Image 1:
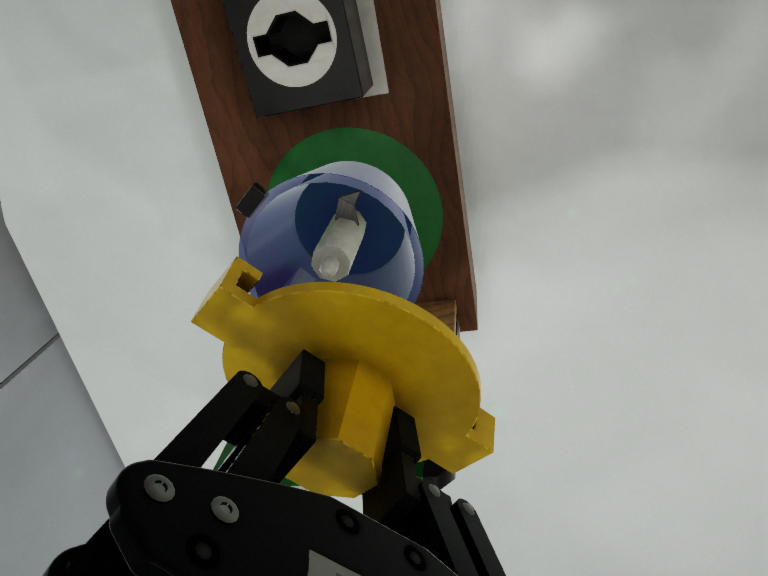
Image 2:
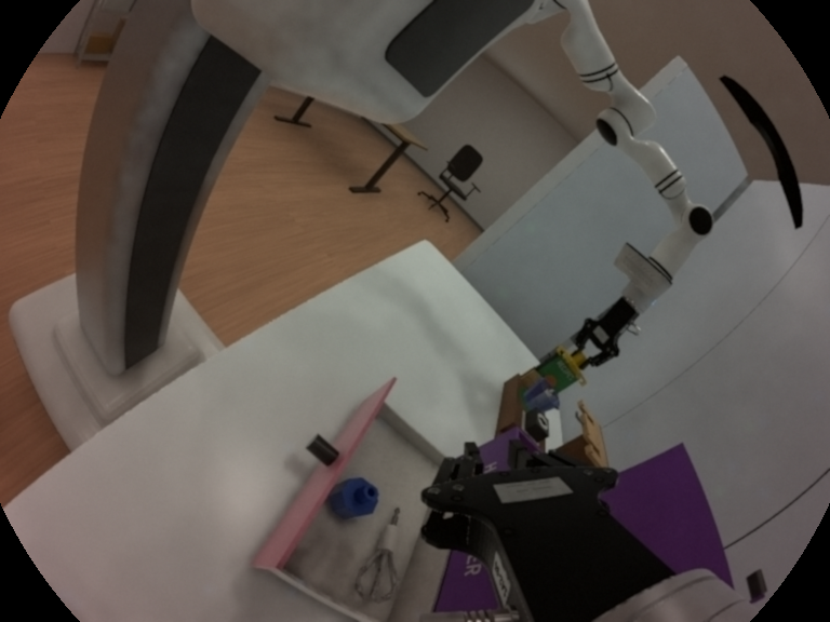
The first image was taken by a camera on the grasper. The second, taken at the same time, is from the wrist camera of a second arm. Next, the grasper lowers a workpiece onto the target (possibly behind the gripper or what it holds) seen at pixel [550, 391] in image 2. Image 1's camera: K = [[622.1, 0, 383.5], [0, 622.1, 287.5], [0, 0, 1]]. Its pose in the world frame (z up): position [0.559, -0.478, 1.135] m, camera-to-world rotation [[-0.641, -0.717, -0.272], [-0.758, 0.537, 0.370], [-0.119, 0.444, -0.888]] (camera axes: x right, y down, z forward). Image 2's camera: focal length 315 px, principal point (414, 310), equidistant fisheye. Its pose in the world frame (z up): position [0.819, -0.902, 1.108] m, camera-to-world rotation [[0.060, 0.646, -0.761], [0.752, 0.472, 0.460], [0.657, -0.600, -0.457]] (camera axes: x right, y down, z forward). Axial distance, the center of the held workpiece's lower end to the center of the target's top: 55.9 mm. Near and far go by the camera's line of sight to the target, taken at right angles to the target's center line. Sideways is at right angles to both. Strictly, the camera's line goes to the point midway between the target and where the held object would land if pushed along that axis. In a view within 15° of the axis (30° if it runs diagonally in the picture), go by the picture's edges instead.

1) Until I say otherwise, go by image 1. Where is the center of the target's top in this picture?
(329, 264)

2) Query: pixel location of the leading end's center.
(357, 356)

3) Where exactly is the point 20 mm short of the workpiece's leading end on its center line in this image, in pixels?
(341, 413)

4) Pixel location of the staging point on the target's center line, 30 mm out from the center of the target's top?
(311, 303)

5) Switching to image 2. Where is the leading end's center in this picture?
(569, 368)

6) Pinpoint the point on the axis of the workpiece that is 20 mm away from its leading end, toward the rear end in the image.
(577, 361)

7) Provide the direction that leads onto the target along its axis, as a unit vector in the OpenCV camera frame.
[-0.66, 0.60, 0.46]

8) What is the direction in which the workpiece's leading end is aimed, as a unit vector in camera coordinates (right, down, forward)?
[-0.78, 0.58, 0.23]

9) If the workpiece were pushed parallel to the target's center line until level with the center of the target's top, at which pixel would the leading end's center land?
(545, 384)

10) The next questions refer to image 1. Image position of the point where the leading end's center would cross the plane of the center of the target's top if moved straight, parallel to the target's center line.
(382, 271)

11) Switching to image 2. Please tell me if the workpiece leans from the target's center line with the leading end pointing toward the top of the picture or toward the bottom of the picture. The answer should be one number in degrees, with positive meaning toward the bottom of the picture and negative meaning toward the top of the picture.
+1

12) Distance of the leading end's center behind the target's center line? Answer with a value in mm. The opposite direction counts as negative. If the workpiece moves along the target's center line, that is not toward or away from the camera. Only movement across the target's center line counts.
-4

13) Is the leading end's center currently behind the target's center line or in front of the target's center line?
in front

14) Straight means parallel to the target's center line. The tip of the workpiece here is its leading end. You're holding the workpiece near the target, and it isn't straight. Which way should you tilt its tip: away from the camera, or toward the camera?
away

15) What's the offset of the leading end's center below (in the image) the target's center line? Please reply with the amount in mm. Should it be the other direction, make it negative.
-19

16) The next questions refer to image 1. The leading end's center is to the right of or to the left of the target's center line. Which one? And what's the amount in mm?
right, 18 mm

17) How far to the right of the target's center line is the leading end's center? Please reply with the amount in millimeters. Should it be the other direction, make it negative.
+18
